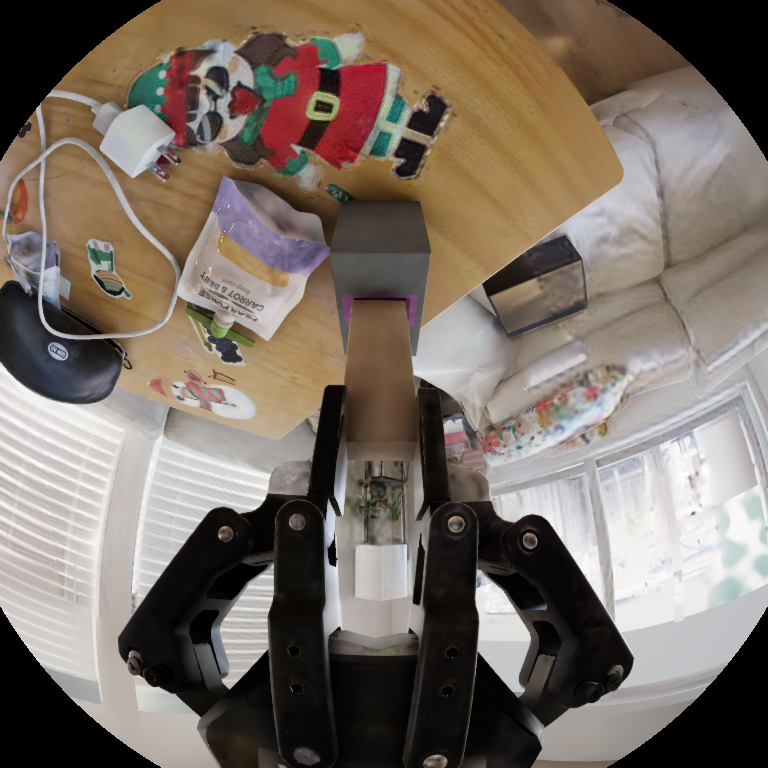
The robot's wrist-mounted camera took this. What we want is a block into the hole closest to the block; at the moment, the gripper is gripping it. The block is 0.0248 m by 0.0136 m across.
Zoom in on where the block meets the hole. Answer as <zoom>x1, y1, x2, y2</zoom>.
<zoom>250, 200, 550, 500</zoom>
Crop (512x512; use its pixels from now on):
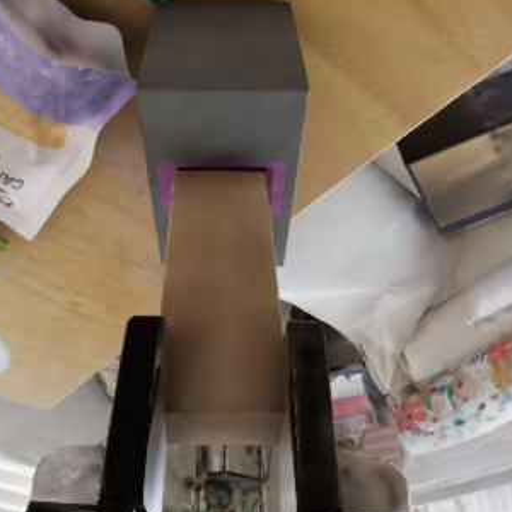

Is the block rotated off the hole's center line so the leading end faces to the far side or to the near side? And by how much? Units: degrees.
far side, 9°

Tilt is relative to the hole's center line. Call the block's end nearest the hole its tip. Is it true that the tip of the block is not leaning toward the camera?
Yes

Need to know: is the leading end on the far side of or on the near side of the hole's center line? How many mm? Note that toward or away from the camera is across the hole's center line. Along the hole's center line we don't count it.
near side, 2.1 mm

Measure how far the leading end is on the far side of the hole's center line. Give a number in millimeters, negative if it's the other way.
-2.1

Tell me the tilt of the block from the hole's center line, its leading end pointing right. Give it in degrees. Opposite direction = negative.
-1
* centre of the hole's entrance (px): (221, 189)
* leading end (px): (219, 190)
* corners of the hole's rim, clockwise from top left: (168, 167), (274, 167), (269, 210), (173, 210)
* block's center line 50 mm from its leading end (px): (220, 328)
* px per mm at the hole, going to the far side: 2.4
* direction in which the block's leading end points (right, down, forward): [-0.01, -0.76, 0.65]
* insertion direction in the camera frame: [0.00, -0.85, 0.52]
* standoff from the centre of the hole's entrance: 2.5 mm
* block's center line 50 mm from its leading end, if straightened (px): (217, 348)
